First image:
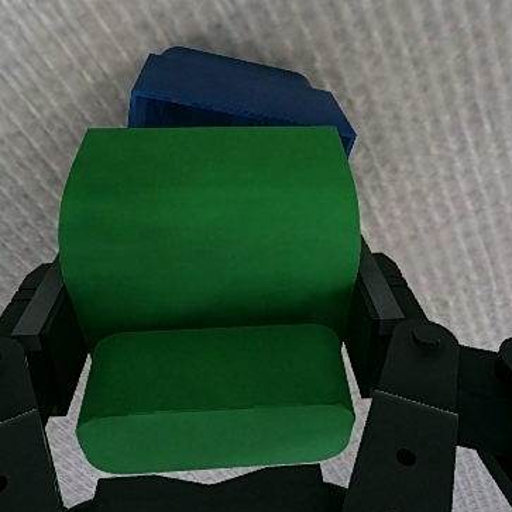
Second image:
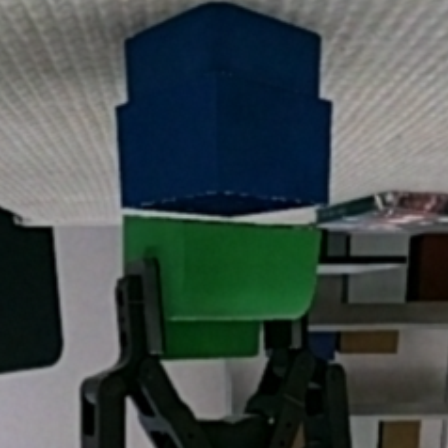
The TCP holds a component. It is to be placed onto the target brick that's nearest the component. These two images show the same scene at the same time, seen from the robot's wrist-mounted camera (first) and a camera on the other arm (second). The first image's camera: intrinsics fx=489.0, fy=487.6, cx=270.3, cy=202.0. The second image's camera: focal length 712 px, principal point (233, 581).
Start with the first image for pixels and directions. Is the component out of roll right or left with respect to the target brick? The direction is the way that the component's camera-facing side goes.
left

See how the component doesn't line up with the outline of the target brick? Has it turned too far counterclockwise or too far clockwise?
counterclockwise

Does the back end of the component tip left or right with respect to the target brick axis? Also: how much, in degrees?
0°

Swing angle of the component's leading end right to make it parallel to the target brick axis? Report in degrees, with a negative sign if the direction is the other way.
0

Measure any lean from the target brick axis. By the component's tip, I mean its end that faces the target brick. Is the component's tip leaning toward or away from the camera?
It's leaning toward the camera.

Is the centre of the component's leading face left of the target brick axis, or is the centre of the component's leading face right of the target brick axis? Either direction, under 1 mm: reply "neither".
left

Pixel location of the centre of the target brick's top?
(227, 209)

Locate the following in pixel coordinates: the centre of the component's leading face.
(218, 220)

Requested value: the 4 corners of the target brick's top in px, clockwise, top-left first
(131, 89), (357, 134), (298, 298), (112, 274)

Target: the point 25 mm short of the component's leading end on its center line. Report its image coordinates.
(217, 284)

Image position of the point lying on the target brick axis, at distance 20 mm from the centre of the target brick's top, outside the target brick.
(228, 248)

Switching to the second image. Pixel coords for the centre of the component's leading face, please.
(219, 221)

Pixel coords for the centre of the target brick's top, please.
(224, 206)

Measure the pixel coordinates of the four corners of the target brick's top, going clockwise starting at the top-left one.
(120, 208), (218, 191), (329, 204), (229, 218)

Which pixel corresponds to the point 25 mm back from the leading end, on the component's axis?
(216, 285)

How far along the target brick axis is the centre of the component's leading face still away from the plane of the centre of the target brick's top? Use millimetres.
5.8 mm

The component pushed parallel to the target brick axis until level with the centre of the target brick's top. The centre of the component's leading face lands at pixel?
(219, 206)

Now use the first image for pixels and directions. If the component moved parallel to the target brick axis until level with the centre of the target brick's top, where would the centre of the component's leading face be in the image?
(218, 209)
